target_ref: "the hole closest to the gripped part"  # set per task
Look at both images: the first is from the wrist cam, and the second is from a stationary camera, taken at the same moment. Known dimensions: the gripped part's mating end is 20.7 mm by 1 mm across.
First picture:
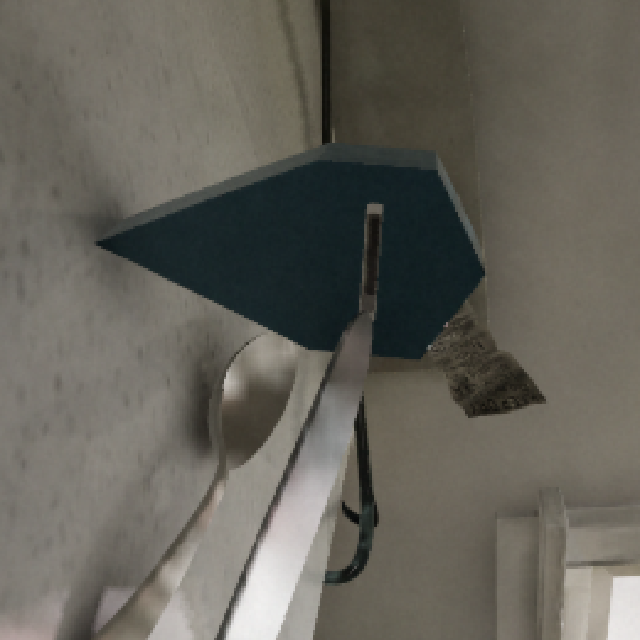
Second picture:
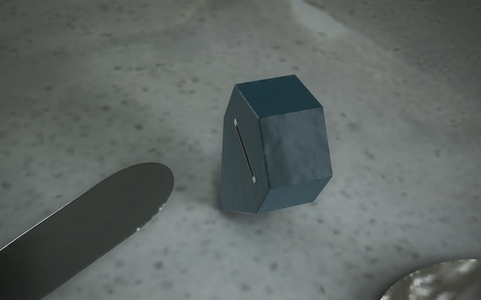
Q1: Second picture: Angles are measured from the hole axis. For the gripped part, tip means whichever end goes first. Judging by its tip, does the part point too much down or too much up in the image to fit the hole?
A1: up

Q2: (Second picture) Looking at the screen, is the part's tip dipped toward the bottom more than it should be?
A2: No

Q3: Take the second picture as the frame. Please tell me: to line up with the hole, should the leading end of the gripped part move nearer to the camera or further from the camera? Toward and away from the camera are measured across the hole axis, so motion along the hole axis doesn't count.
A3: further

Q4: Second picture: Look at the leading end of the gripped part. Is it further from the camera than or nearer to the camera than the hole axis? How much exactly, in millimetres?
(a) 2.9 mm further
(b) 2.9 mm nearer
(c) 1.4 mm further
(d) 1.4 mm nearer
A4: b
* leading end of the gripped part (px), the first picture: (370, 324)
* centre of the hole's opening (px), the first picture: (370, 263)
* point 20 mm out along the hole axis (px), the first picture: (364, 292)
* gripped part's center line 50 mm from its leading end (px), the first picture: (288, 538)
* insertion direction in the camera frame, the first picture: [0.20, -0.46, 0.86]
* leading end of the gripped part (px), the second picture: (170, 169)
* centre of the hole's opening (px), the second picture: (244, 150)
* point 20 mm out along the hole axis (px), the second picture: (193, 160)
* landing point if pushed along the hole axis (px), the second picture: (247, 154)
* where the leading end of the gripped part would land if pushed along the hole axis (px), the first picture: (378, 276)
